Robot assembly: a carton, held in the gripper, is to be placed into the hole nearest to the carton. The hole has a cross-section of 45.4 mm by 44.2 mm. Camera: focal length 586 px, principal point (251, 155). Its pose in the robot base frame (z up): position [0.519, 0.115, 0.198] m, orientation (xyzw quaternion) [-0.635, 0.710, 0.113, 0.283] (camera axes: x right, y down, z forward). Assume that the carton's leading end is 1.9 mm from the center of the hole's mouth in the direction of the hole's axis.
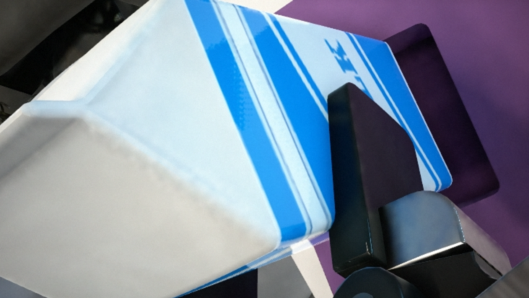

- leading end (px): (356, 143)
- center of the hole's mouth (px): (381, 140)
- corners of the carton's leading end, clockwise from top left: (272, 110), (388, 40), (457, 183), (327, 238)
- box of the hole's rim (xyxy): [281, 16, 504, 249]
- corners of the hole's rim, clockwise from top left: (281, 96), (423, 16), (504, 194), (343, 249)
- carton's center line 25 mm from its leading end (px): (308, 148)
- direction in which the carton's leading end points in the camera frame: [0.57, -0.06, 0.82]
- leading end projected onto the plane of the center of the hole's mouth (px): (359, 142)
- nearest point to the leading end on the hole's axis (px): (378, 141)
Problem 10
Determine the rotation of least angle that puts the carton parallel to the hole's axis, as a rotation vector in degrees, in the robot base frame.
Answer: [0, -2, 0]
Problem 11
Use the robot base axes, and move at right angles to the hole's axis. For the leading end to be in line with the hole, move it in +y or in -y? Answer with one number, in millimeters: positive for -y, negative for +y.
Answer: 6.0
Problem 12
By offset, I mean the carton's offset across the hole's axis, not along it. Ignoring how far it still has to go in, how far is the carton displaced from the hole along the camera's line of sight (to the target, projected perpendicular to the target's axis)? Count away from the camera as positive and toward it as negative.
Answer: +6.0 mm
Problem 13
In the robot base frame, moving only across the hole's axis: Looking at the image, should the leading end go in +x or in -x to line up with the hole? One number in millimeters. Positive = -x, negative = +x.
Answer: 0.6
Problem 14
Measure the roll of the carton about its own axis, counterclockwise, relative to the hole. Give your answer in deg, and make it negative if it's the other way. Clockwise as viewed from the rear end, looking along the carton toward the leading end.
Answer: 2
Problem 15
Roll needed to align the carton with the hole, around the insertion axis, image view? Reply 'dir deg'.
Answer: cw 2
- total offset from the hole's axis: 6.0 mm
